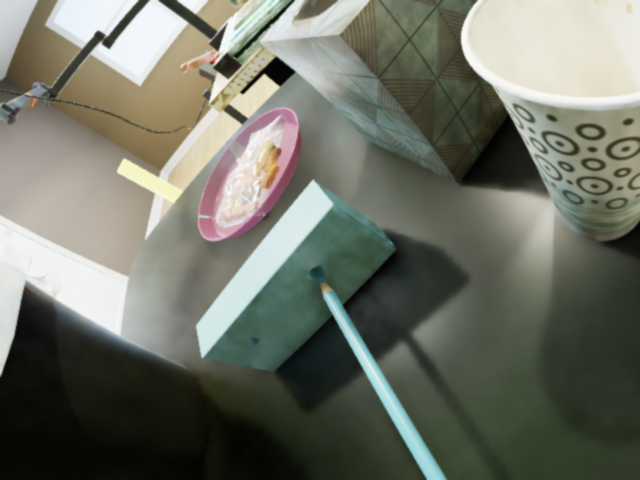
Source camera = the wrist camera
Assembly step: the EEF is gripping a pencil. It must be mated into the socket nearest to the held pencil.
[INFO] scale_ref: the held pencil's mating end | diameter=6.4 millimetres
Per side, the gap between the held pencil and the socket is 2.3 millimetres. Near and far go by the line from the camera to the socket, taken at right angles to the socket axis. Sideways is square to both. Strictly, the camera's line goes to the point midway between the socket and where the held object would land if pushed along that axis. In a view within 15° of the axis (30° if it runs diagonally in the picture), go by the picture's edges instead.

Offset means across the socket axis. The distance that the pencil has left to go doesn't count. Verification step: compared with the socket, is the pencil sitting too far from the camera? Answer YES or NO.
YES
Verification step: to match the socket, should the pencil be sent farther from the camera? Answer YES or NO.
NO
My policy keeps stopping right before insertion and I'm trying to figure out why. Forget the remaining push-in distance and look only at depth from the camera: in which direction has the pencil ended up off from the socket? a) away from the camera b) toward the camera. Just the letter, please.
a
